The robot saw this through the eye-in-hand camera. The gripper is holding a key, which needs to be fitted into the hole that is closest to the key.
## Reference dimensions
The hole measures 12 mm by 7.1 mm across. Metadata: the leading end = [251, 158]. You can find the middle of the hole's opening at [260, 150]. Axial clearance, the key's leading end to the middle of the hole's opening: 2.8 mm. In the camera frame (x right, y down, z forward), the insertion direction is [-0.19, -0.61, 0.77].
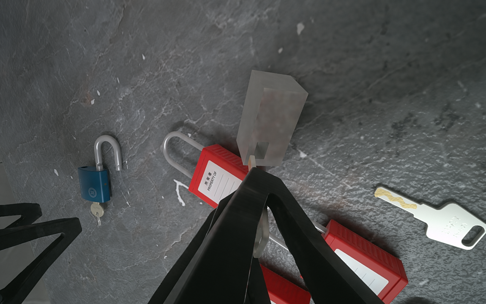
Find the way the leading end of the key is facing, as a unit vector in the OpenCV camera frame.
[-0.04, -0.63, 0.78]

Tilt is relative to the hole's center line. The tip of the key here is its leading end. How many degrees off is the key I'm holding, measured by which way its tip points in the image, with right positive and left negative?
8°

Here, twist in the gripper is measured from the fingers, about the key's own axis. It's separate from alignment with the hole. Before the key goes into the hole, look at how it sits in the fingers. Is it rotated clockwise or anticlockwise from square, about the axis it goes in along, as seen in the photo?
It's rotated anticlockwise from square.

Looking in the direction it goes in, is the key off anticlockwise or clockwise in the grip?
anticlockwise

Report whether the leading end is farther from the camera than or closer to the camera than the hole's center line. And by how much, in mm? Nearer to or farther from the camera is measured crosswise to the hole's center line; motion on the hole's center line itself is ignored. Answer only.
Farther, 0.4 mm

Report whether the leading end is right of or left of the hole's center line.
Left

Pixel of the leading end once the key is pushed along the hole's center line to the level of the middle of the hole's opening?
[249, 155]

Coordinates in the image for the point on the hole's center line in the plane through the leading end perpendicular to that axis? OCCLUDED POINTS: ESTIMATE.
[262, 153]

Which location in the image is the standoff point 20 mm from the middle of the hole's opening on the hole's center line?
[270, 175]
